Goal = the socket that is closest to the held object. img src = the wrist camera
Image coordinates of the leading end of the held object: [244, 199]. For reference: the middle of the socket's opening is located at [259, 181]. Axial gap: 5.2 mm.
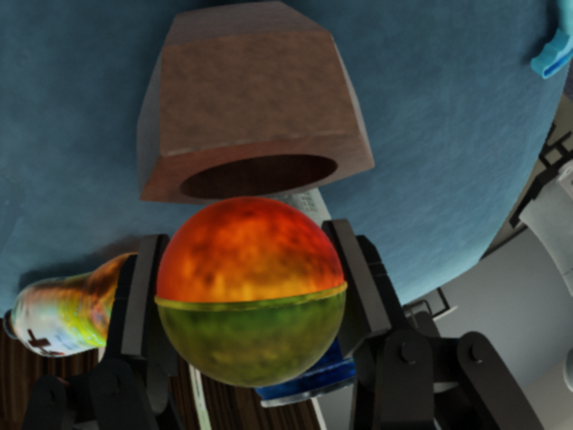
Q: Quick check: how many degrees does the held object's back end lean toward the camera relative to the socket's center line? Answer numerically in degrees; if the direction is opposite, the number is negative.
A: 4
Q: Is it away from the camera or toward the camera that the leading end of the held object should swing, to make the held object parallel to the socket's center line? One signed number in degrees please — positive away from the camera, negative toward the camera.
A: -4
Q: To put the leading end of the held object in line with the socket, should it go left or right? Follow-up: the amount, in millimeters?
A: 5 mm right
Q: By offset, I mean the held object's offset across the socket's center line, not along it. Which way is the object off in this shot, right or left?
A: It's off to the left.
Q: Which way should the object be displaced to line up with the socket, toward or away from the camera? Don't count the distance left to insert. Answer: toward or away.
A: away
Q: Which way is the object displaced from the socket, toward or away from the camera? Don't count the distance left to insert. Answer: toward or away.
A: toward
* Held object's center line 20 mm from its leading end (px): [249, 274]
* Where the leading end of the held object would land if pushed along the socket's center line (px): [241, 180]
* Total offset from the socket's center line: 6 mm
